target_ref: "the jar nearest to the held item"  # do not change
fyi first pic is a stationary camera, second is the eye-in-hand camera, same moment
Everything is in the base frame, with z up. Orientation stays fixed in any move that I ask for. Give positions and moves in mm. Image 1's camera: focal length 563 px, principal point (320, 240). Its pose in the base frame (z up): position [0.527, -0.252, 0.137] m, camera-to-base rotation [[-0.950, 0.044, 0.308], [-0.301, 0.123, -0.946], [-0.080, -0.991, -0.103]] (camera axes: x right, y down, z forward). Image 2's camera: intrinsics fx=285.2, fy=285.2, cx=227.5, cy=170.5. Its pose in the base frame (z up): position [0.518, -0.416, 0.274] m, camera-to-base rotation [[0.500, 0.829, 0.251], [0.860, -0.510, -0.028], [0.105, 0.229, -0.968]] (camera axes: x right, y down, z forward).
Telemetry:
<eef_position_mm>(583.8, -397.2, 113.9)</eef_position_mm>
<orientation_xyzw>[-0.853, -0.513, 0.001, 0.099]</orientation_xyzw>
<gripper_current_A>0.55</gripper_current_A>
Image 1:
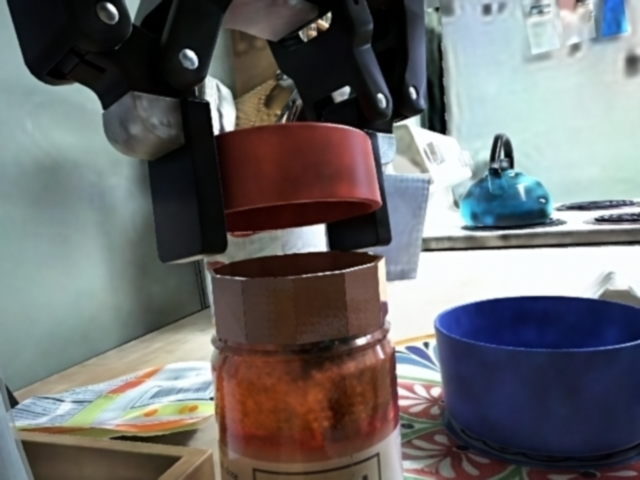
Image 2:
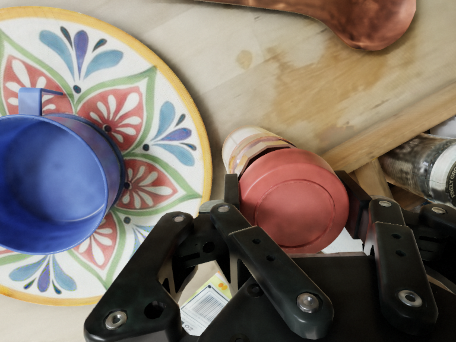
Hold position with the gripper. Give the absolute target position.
(583.8, -397.2, 113.9)

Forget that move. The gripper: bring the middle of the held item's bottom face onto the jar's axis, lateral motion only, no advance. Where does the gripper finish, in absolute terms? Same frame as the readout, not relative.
(580.6, -396.6, 113.9)
